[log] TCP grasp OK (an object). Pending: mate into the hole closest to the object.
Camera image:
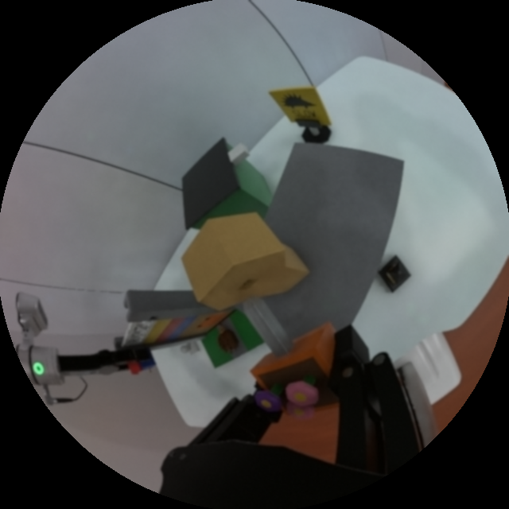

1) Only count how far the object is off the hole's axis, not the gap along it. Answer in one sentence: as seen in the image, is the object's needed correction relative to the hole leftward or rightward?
Its needed correction is rightward.

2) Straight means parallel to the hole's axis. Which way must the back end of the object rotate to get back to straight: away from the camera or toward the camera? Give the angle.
Toward the camera, 11°

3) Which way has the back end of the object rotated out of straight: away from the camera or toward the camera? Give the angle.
Away from the camera, 11°

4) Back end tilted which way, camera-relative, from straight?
Away from the camera.

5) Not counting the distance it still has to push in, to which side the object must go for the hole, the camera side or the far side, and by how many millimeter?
To the far side, 6.0 mm.

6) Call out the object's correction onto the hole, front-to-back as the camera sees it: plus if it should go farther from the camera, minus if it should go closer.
+6.0 mm

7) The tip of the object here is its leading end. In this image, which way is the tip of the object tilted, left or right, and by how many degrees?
Left, 3 degrees
